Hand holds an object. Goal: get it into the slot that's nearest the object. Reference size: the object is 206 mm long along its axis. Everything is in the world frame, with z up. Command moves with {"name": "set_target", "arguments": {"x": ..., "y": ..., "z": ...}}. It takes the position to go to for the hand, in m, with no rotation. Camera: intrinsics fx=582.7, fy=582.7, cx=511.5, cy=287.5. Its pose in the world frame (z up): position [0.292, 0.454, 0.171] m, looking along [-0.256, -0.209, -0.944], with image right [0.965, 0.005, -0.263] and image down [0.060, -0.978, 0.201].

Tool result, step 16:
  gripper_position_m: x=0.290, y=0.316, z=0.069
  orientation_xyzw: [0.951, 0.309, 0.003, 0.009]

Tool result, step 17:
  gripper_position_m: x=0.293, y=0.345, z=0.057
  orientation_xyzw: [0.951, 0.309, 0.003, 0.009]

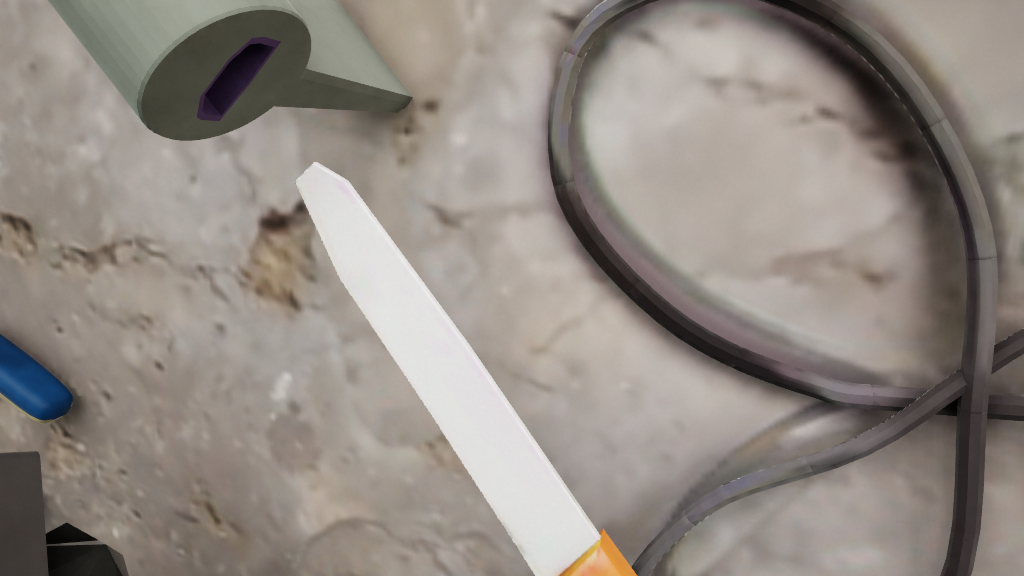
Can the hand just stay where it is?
{"name": "set_target", "arguments": {"x": 0.293, "y": 0.345, "z": 0.057}}
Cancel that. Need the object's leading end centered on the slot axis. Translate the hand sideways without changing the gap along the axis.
{"name": "set_target", "arguments": {"x": 0.297, "y": 0.348, "z": 0.068}}
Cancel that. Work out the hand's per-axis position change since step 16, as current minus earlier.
x=0.003, y=0.029, z=-0.012
